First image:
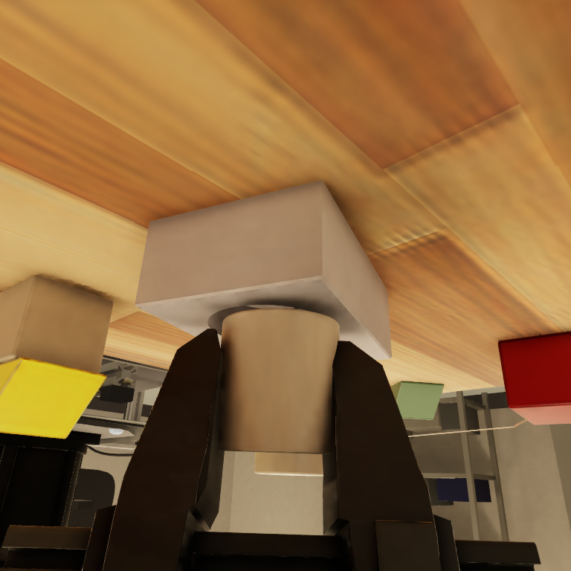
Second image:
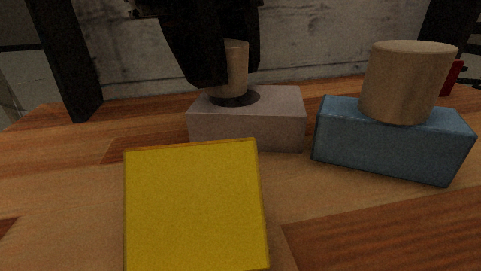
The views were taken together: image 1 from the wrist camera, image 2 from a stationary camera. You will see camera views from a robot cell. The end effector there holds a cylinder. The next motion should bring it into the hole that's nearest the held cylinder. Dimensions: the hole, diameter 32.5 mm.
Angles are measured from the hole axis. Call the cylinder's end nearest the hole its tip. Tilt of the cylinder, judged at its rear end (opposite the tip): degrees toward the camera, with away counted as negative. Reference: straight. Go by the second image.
2°
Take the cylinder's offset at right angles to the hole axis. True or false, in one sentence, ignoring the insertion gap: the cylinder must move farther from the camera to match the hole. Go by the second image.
False, it must not move farther from the camera.
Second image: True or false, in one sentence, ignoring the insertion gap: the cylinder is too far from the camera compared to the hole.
True, it is too far from the camera.
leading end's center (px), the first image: (281, 324)
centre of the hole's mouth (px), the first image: (269, 327)
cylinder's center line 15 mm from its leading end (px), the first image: (278, 386)
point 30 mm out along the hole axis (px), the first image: (263, 447)
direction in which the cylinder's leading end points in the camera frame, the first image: [0.03, -0.94, 0.34]
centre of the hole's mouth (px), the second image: (234, 96)
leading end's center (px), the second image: (225, 89)
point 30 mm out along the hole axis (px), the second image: (231, 46)
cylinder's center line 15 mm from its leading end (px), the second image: (225, 66)
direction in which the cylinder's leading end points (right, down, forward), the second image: [-0.02, 0.84, 0.55]
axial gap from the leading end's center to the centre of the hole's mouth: 2.2 mm
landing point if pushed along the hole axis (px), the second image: (225, 92)
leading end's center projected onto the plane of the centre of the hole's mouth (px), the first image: (281, 315)
